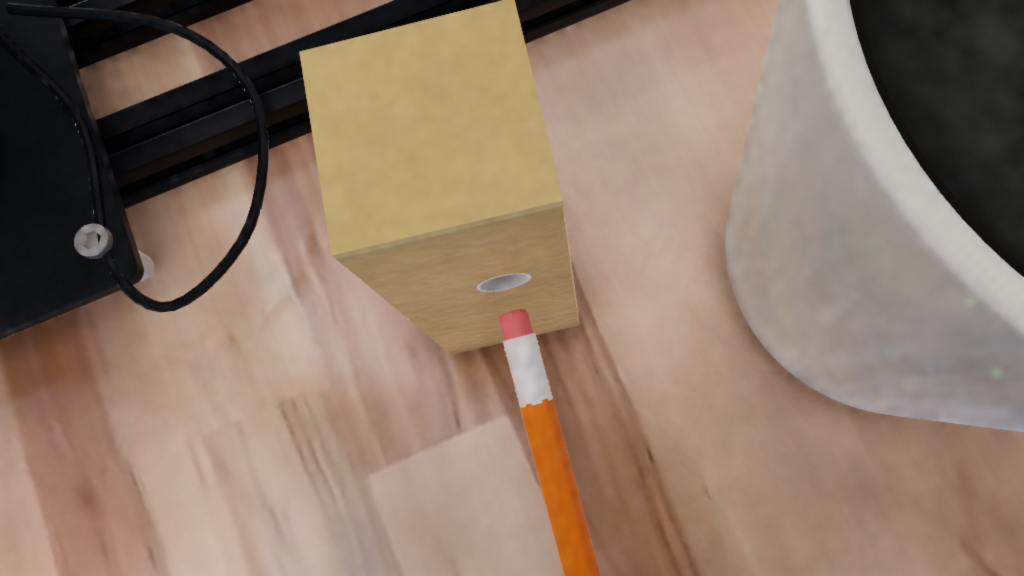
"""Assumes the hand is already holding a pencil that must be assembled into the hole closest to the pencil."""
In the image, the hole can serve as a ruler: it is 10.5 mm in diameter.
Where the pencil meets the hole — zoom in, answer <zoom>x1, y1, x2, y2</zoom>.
<zoom>350, 230, 600, 480</zoom>
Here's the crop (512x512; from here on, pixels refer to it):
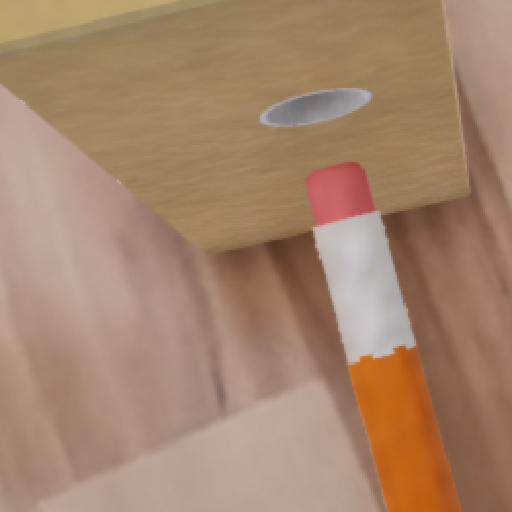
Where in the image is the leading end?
(331, 166)
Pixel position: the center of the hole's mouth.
(315, 107)
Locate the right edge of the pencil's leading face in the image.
(361, 158)
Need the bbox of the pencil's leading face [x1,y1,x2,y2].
[302, 158, 361, 174]
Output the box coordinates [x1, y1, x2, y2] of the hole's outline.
[265, 90, 365, 124]
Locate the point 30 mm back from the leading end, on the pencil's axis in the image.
(409, 456)
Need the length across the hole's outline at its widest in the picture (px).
103 px
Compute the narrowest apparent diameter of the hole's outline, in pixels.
27 px
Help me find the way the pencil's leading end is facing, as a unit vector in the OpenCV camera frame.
[-0.26, -0.96, 0.07]
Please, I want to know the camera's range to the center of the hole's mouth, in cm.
16.6 cm
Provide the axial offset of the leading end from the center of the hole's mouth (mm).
6.5 mm
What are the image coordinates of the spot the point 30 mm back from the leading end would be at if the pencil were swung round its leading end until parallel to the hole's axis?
(395, 462)
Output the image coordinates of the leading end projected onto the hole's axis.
(328, 168)
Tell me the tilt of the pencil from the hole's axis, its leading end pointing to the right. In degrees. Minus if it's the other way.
-3
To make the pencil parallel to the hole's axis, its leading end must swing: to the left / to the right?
right
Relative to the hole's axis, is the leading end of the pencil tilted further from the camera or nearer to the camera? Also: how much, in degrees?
nearer, 10°
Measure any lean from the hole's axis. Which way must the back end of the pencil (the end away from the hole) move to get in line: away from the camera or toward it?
Toward it
